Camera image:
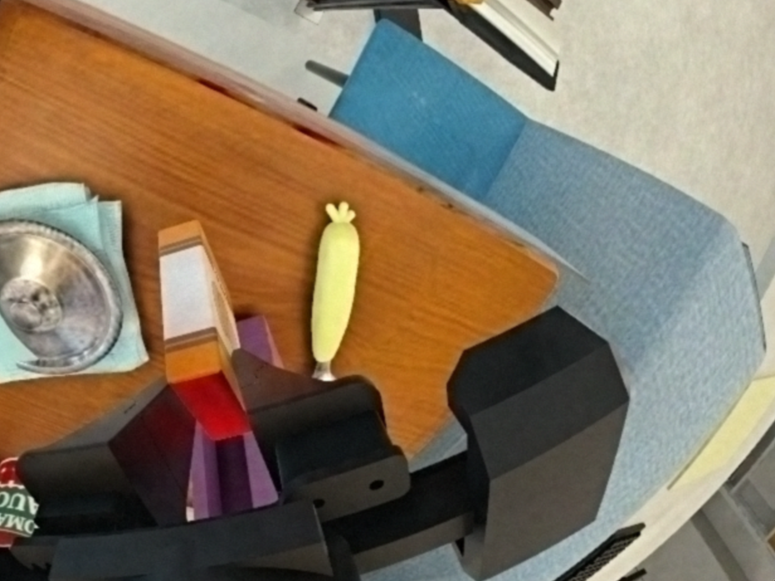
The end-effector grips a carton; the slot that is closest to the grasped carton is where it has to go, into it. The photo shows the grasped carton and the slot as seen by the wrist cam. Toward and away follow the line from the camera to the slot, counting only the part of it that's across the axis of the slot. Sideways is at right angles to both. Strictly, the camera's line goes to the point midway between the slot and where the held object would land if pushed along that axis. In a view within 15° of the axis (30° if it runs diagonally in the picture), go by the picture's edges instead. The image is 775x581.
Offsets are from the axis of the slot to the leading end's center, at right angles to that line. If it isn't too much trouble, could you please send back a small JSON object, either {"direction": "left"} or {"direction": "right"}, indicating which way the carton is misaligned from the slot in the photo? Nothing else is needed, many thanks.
{"direction": "right"}

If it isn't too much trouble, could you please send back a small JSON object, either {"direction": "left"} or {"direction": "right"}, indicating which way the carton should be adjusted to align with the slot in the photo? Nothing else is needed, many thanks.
{"direction": "left"}

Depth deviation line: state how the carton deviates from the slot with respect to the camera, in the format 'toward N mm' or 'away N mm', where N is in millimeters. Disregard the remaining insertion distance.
away 20.6 mm

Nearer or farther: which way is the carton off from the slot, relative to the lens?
Farther

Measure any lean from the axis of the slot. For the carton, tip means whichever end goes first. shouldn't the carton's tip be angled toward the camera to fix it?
yes

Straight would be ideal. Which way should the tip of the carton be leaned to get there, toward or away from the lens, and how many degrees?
Toward the lens, 4°
